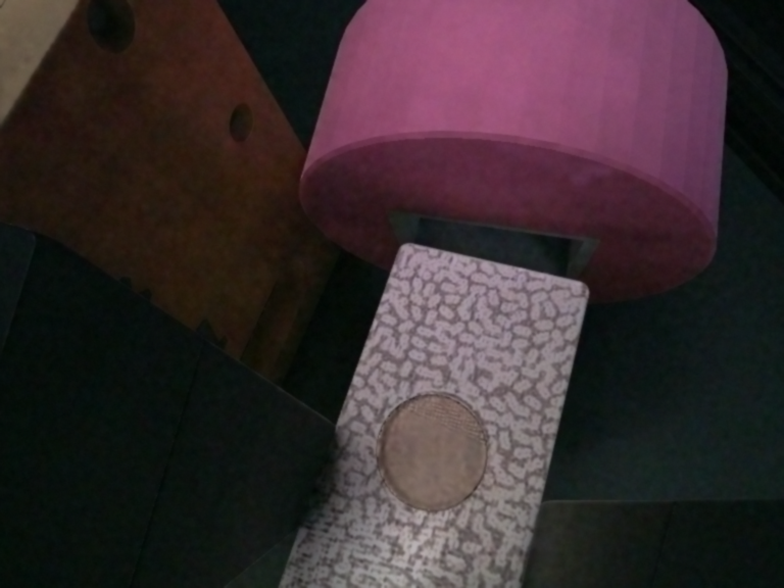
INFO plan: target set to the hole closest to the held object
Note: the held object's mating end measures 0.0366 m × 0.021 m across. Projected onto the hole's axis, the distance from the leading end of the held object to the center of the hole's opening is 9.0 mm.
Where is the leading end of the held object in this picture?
[492, 280]

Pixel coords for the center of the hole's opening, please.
[487, 246]

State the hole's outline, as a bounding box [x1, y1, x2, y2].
[399, 214, 585, 275]

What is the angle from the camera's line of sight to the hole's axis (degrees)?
69.0°

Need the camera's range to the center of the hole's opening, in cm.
11.3 cm

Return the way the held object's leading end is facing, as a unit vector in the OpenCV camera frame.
[0.32, -0.90, 0.28]

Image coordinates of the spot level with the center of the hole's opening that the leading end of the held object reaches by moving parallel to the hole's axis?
[499, 240]

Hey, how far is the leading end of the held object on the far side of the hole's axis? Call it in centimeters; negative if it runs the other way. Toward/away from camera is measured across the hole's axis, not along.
-0.47

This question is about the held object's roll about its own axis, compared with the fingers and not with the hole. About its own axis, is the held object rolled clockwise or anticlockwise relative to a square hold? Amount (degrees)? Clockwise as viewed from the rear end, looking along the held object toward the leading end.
anticlockwise, 1.5°

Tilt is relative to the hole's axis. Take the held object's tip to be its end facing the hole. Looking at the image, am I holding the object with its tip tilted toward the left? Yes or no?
No

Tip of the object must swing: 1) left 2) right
1

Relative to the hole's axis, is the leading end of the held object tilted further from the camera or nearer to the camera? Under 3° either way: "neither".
further

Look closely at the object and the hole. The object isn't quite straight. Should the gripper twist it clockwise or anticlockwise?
clockwise

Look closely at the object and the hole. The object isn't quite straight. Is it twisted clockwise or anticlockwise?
anticlockwise

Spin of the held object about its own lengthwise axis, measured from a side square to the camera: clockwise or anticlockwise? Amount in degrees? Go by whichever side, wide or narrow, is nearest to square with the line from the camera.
anticlockwise, 5.7°
